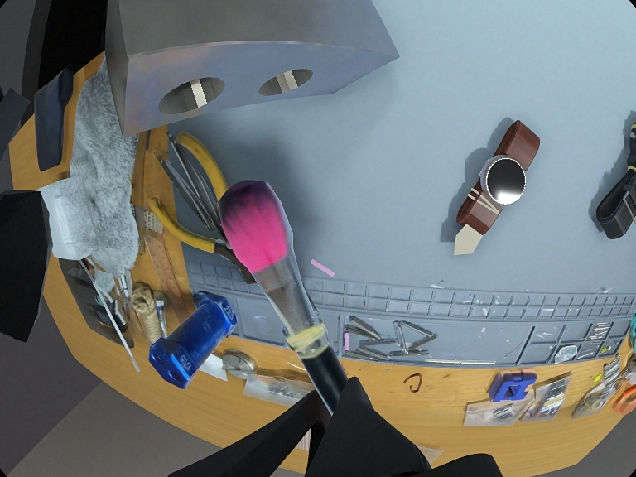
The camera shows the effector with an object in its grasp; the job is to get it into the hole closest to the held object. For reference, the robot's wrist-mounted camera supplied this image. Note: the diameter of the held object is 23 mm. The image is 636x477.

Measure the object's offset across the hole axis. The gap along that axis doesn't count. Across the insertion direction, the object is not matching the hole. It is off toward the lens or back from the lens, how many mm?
Back from the lens, 9.9 mm.

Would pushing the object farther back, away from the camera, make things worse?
Yes

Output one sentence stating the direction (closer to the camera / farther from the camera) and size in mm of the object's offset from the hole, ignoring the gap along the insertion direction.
The object is 9.9 mm farther from the camera.

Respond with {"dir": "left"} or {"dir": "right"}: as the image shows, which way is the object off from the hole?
{"dir": "right"}

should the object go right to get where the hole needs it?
no

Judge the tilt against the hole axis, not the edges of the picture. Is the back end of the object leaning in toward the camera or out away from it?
toward

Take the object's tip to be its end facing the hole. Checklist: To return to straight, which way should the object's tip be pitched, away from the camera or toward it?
The tip should be pitched 8° toward the camera.
